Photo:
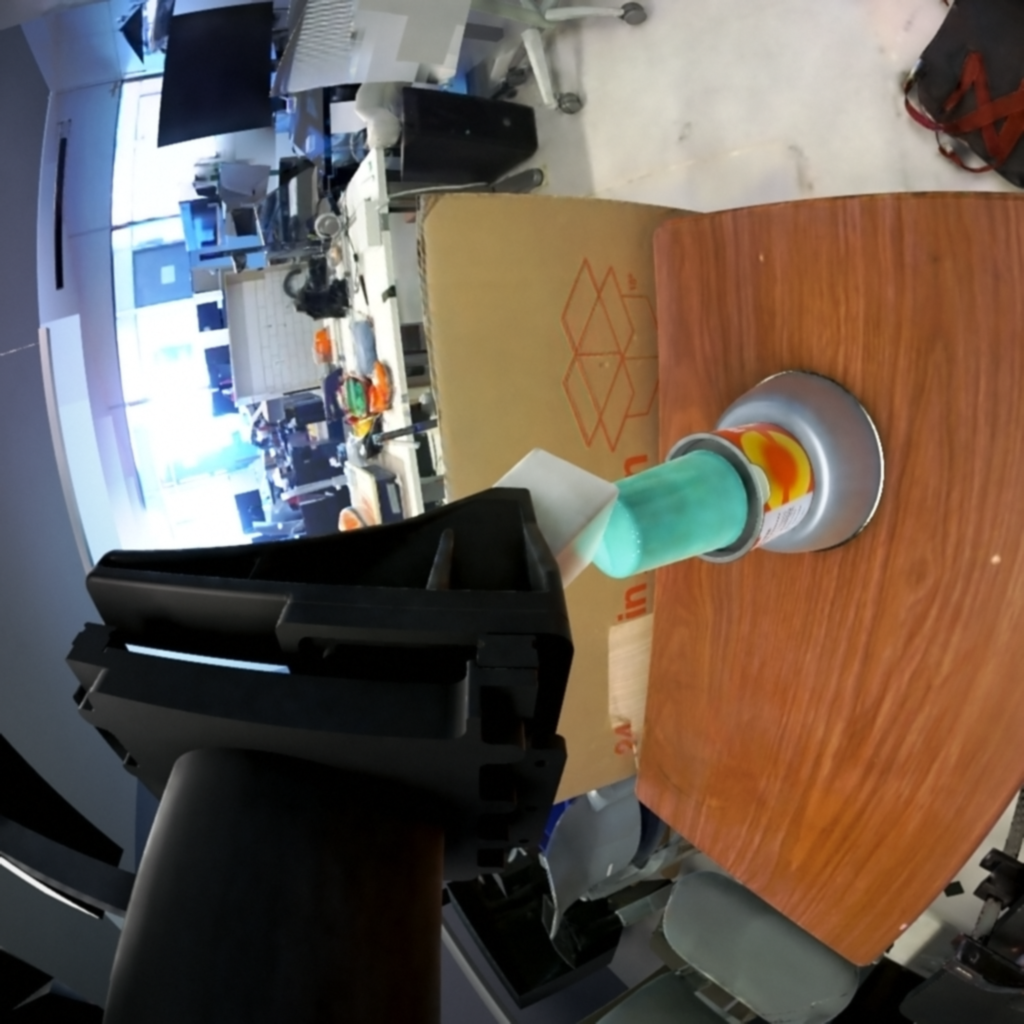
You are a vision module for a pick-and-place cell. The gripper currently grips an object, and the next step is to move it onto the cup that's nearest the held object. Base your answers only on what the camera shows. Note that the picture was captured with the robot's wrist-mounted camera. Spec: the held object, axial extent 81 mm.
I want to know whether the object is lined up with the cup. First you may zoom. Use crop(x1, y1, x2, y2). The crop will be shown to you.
crop(450, 350, 740, 640)
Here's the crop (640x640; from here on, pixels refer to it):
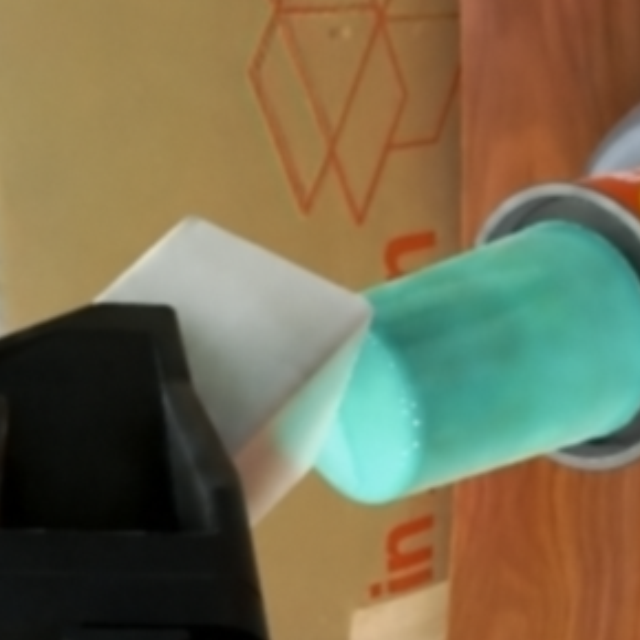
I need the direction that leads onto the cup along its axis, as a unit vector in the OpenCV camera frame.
[0.85, -0.23, 0.48]
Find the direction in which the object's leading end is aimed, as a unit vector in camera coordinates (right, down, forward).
[0.52, -0.44, 0.73]
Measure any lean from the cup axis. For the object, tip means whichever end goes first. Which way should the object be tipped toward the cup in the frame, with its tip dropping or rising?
dropping
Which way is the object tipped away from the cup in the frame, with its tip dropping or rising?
rising
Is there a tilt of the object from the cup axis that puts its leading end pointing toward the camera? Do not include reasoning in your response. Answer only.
no
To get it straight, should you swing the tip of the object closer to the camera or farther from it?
closer
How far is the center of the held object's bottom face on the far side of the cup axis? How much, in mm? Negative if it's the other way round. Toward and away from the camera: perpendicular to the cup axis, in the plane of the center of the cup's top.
-9
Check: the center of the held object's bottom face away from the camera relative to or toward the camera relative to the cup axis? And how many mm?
toward, 9 mm
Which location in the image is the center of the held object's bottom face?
[254, 341]
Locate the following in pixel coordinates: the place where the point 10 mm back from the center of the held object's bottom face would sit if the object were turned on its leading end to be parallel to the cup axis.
[206, 354]
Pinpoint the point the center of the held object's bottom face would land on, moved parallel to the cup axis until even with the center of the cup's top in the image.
[350, 315]
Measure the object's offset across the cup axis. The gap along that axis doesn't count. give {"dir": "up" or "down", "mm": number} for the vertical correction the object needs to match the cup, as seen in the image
{"dir": "down", "mm": 16}
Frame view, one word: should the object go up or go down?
down
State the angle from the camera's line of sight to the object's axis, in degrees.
38°
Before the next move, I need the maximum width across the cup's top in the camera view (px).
203 px
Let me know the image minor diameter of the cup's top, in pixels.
124 px
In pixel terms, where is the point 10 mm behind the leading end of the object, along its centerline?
[227, 368]
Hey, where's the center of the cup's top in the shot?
[346, 407]
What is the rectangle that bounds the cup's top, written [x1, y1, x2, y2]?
[282, 306, 417, 504]
